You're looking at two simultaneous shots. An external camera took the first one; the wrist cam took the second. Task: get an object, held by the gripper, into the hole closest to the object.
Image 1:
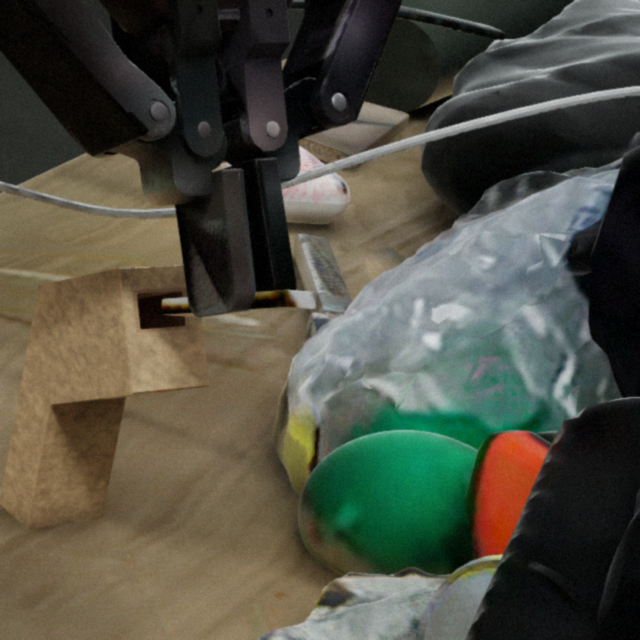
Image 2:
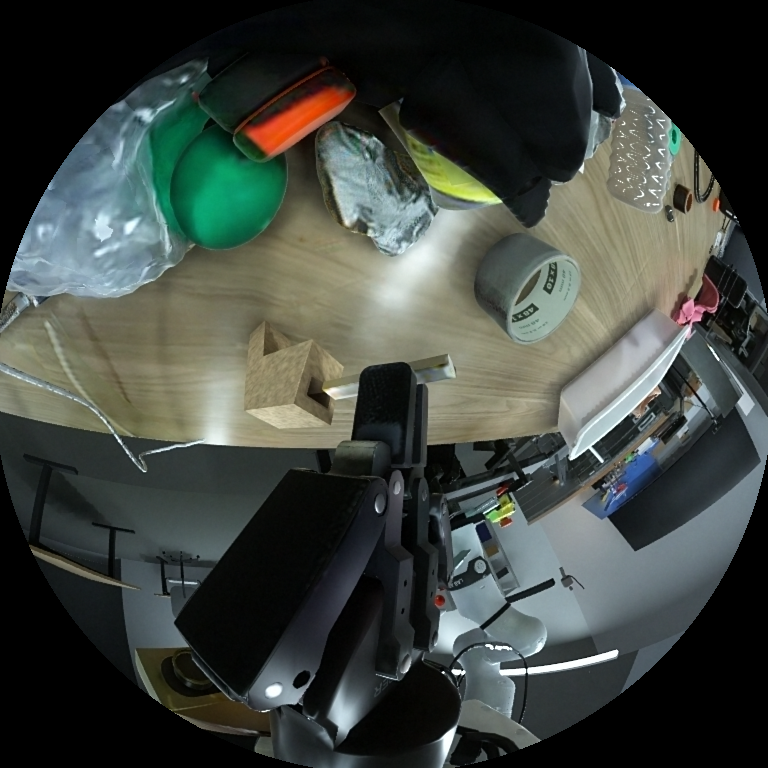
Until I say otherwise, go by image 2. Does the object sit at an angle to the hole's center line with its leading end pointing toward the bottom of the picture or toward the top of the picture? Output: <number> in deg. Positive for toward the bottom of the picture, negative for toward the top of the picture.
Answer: 2
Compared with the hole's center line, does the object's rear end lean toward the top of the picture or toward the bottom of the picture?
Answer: Up
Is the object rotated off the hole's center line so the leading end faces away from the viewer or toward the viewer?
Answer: Toward
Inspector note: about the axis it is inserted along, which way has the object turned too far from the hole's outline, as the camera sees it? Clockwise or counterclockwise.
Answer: clockwise
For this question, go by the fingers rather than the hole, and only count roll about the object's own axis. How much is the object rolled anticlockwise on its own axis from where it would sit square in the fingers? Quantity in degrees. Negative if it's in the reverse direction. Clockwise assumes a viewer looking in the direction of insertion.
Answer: -10
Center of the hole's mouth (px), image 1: [161, 309]
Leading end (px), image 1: [174, 307]
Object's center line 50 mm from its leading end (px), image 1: [286, 300]
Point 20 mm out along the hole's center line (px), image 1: [204, 302]
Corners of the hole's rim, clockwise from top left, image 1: [136, 293], [181, 290], [185, 326], [140, 329]
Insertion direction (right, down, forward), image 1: [-0.63, 0.10, 0.77]
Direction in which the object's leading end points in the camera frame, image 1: [-0.62, 0.03, 0.78]
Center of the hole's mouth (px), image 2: [319, 392]
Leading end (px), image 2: [328, 391]
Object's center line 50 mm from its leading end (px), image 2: [434, 368]
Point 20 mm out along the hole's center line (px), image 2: [353, 387]
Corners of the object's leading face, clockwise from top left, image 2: [323, 381], [335, 392], [333, 400], [321, 389]
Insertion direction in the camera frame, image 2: [-0.87, 0.13, 0.48]
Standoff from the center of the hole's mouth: 5.7 mm
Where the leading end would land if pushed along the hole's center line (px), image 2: [319, 392]
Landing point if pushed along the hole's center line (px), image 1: [161, 309]
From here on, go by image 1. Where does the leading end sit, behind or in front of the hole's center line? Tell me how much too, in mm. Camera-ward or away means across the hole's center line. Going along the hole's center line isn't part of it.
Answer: Behind, 0.1 mm
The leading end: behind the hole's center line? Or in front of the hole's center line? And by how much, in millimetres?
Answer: Behind, 0.1 mm
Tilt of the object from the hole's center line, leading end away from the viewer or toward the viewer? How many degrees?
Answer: Away, 2°
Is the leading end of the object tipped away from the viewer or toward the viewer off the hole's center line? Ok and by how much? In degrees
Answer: Away, 2°
